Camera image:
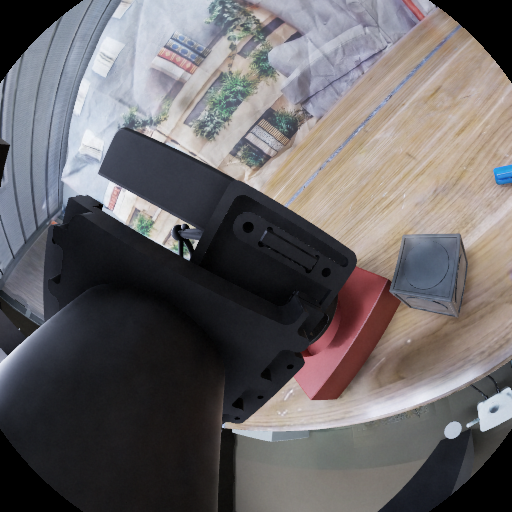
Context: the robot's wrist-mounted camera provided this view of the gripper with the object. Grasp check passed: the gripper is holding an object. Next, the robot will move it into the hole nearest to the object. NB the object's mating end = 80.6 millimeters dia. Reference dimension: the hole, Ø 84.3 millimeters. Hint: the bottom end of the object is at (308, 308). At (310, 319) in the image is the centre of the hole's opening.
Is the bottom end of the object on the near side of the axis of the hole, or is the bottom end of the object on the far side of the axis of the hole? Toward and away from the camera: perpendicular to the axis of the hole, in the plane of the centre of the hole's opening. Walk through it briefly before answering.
Leading end at (308, 308), hole at (310, 319)
Gap along the axis ≈ 29.7 mm
Pushed straight in, it lands at (327, 316)
Its miss has a component of 14.7 px to the near side
Scale that way ≈ 0.65 px/mm
Offset = 14.7 / 0.65 = 22.6 mm
Answer: near side
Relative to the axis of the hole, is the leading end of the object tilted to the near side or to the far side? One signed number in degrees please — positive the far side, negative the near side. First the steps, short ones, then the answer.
Leading end at (308, 308)
50 mm back along its center line: (265, 289)
If it were straight, that would be at (267, 291)
The difference has a component of 2.9 px to the far side
At about 0.59 px/mm, that's 2.9 / 0.59 = 4.9 mm
Its tail end leans asin(4.9 / 50) = 6° that way, so its leading end points to the near side
Answer: -6
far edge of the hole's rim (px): (289, 311)
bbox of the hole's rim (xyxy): [285, 285, 340, 356]
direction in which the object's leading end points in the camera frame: [0.85, 0.43, 0.30]
